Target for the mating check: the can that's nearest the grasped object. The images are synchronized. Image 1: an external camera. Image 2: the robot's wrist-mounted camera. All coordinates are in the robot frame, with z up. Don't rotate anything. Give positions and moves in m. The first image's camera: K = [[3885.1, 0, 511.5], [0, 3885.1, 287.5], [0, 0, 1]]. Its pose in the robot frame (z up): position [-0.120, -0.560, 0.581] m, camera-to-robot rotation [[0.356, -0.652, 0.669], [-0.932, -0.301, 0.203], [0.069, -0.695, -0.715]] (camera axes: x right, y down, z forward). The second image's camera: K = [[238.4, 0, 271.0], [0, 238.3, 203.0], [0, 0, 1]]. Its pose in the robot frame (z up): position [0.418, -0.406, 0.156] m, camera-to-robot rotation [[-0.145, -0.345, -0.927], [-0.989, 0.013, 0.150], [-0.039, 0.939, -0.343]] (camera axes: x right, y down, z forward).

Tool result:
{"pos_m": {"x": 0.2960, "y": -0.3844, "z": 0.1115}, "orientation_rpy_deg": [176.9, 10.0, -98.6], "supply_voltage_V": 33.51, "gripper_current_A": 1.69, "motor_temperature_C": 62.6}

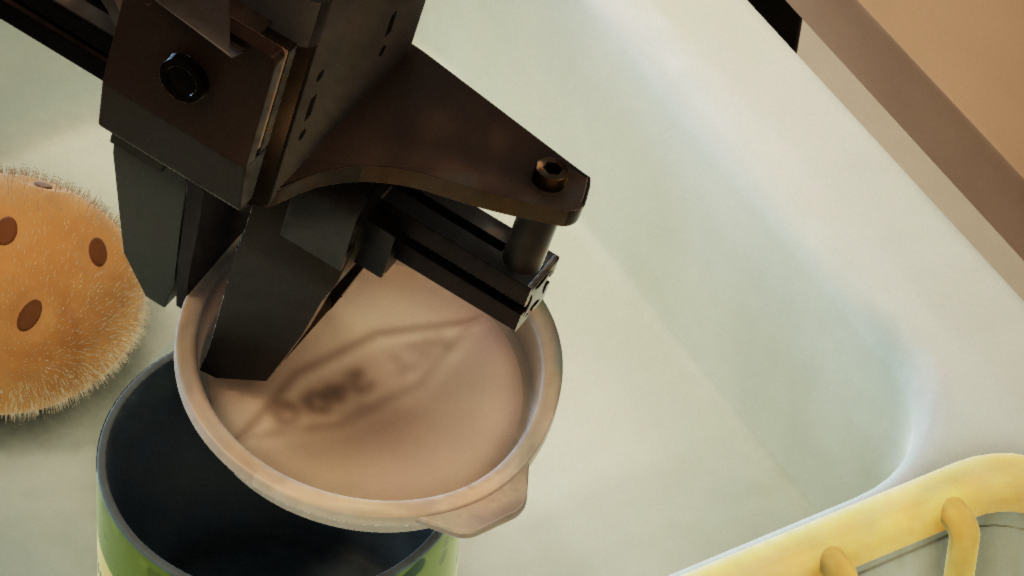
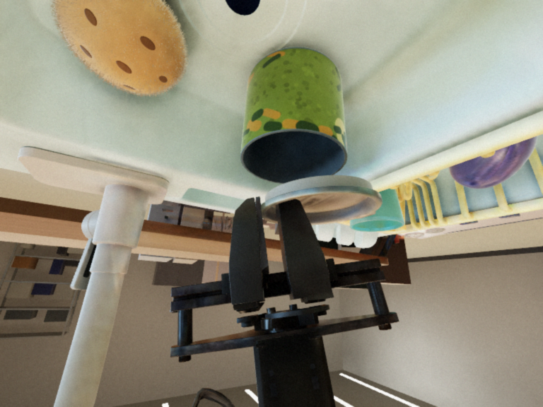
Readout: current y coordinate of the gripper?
-0.3844 m
